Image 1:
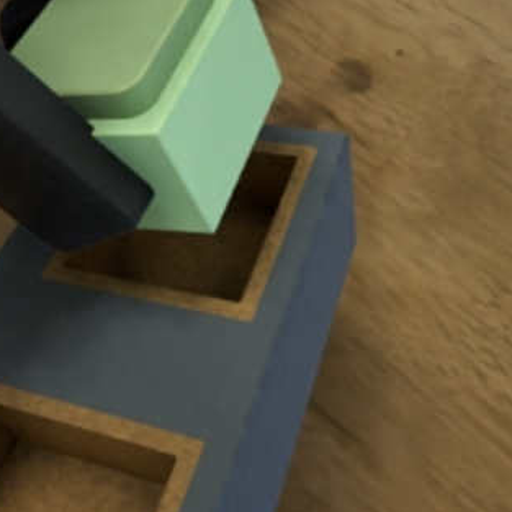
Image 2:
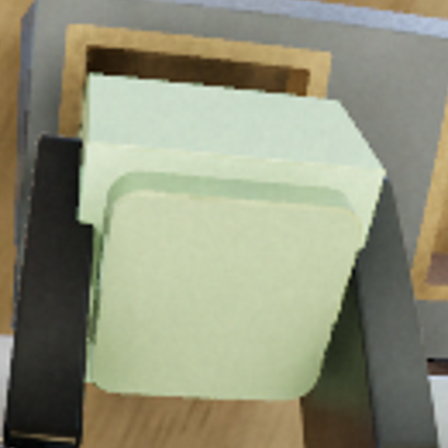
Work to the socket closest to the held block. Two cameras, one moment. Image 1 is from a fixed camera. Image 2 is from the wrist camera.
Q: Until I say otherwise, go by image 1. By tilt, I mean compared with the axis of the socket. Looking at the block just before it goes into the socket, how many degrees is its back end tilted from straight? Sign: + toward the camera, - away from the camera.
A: -3°

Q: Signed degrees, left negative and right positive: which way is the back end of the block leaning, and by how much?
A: -10°
